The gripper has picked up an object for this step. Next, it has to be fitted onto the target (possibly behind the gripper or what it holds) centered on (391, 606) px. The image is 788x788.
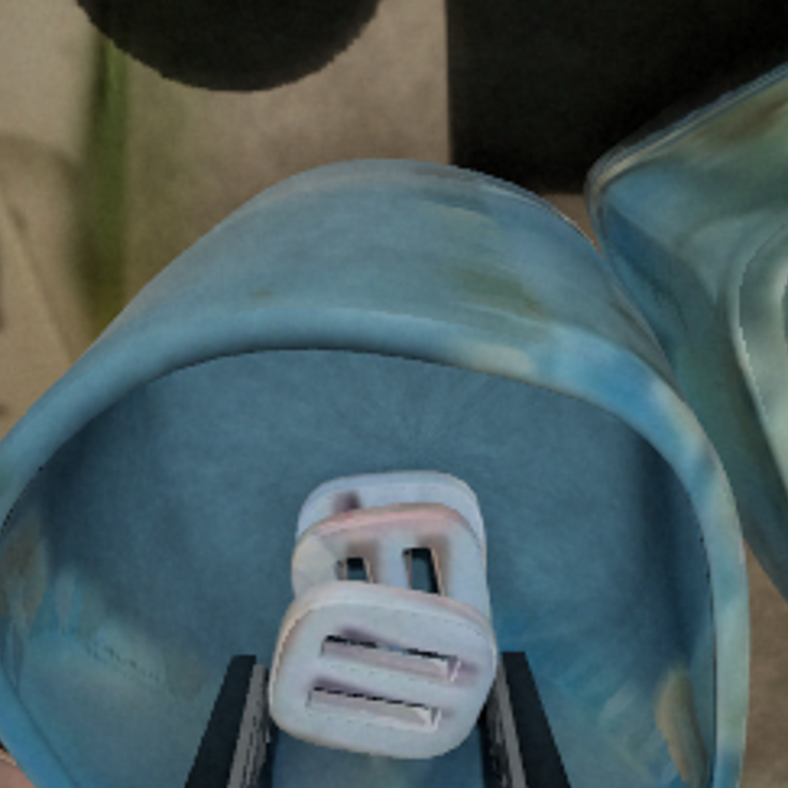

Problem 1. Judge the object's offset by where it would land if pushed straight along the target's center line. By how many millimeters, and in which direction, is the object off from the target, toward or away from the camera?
3 mm away from the camera
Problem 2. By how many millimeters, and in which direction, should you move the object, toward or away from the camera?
3 mm toward the camera
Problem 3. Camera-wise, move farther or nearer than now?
Nearer
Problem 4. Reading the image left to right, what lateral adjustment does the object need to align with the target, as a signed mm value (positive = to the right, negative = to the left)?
+2 mm
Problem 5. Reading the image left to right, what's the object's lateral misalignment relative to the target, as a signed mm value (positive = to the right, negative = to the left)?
-2 mm
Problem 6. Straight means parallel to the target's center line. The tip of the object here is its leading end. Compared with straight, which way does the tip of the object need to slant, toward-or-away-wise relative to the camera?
Away from the camera
